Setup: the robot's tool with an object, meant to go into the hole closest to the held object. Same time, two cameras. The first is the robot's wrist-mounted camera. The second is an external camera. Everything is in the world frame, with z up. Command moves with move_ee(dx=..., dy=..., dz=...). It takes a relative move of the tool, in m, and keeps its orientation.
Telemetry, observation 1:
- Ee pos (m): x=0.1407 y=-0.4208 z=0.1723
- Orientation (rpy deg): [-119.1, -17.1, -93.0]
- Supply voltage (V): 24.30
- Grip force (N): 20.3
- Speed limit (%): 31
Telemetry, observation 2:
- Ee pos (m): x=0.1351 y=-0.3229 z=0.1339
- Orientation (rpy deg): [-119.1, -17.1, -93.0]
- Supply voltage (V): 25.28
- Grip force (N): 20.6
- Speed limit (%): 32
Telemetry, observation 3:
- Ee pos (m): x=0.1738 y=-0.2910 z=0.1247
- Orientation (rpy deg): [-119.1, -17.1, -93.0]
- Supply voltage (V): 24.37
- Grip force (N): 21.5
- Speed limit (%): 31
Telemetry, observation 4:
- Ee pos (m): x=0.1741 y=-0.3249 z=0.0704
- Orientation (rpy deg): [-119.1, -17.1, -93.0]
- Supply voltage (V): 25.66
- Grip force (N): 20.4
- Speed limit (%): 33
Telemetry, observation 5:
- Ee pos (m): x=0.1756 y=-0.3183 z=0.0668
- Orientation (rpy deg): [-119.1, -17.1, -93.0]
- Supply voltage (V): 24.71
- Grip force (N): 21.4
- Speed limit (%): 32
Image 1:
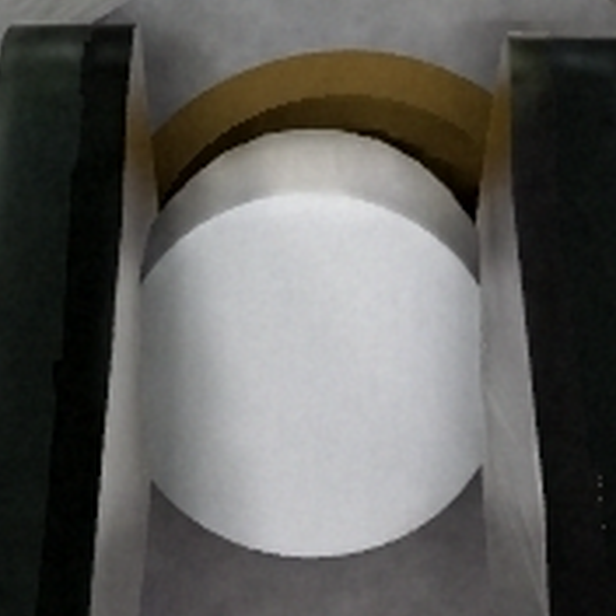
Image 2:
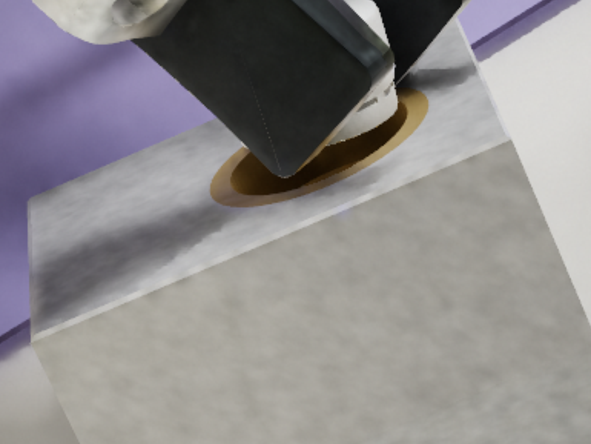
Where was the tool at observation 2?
x=0.1351 y=-0.3229 z=0.1339
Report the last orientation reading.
[-119.1, -17.1, -93.0]
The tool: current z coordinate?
0.0668 m
